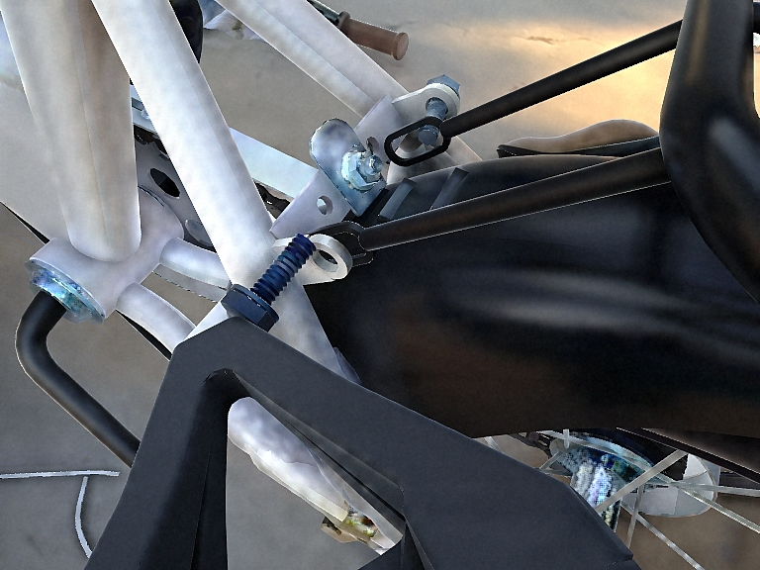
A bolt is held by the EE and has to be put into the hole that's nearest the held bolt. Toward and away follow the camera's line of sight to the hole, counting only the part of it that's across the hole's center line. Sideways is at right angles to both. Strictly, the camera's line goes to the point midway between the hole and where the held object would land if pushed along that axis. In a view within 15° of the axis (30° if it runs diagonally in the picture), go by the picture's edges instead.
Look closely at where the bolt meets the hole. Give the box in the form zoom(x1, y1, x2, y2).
zoom(170, 120, 400, 350)
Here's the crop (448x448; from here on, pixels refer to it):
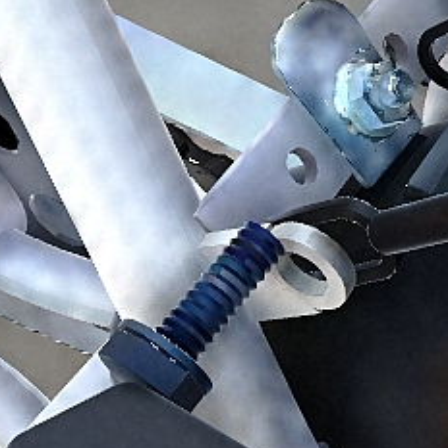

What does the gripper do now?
Tilt the bolt's back end 14° to the near side, pivoting on its leading end. Move the bolt 5.9 mm right and 5.5 mm to the far side. Then guide it straight in.
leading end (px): (264,238)
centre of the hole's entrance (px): (301,274)
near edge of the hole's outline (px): (312,261)
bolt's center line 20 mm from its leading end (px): (151,374)
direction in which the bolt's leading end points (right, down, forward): [0.55, -0.76, 0.35]
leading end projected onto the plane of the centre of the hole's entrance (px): (276,223)
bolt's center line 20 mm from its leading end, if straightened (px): (163,366)
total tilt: 14°
